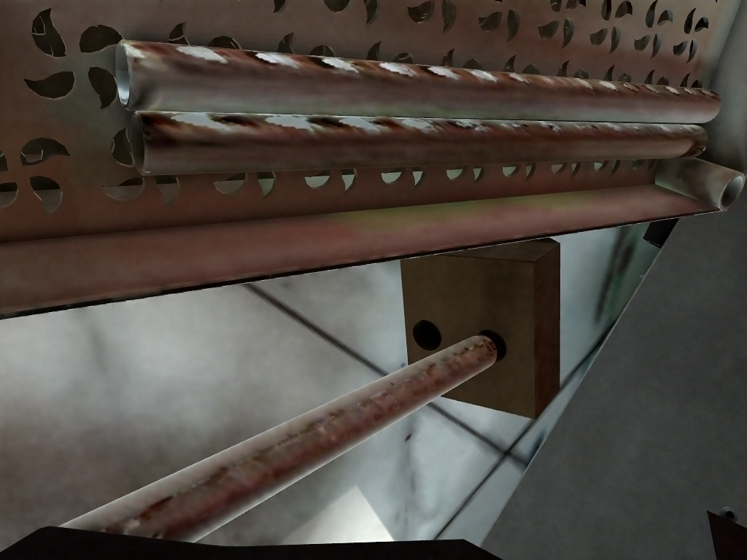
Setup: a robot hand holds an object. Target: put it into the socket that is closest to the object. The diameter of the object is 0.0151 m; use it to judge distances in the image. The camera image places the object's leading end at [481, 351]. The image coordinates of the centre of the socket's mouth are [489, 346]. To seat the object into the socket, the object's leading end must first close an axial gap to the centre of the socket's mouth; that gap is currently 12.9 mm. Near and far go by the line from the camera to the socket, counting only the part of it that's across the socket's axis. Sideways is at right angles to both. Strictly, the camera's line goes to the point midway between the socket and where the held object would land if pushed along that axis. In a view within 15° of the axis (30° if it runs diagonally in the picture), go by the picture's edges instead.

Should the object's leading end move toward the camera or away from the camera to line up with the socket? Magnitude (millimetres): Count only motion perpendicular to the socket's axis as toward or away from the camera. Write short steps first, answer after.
Leading end at [481, 351], socket at [489, 346]
Gap along the axis ≈ 12.9 mm
Pushed straight in, it lands at [493, 340]
Its miss has a component of 6.5 px toward the camera
Scale that way ≈ 1.81 px/mm
Offset = 6.5 / 1.81 = 3.6 mm
So: Away, 3.6 mm
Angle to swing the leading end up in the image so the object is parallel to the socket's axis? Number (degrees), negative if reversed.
6
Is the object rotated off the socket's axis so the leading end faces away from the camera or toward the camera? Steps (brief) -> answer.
If it were straight, the object would be seen about 35° from end-on
It's seen about 28° from end-on
Its back end leans 35 - 28 = 7° toward the camera, so its leading end points away from the camera
So: Away
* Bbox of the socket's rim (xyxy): [473, 329, 506, 362]
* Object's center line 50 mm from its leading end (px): [425, 380]
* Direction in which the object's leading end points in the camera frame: [0.56, -0.12, 0.82]
